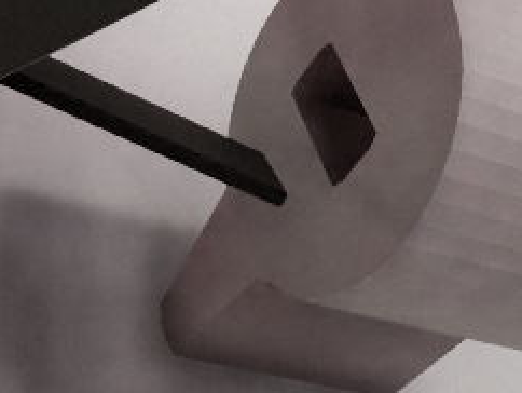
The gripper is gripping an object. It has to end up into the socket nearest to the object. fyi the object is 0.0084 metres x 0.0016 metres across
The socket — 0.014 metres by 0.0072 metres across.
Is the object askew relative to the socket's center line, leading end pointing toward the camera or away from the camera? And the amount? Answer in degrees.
toward, 6°
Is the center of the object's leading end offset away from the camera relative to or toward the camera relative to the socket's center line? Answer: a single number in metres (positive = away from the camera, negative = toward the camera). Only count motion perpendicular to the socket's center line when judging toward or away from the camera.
-0.0007
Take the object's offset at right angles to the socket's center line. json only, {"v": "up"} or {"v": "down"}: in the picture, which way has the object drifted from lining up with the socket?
{"v": "down"}
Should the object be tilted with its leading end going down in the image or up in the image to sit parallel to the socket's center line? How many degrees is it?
up, 8°
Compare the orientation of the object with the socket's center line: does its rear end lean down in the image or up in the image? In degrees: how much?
up, 8°
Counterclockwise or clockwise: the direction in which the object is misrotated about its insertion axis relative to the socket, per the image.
counterclockwise
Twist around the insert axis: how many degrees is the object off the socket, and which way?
15°, counterclockwise
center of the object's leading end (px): [273, 180]
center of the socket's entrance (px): [331, 112]
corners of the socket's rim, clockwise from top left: [329, 38], [378, 137], [334, 191], [289, 90]
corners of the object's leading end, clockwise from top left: [264, 153], [291, 195], [281, 209], [256, 166]
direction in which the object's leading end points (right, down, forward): [0.86, 0.41, 0.30]
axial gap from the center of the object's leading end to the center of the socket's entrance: 0.0049 m
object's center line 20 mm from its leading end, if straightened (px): [86, 130]
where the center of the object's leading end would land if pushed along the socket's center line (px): [314, 192]
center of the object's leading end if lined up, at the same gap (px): [290, 100]
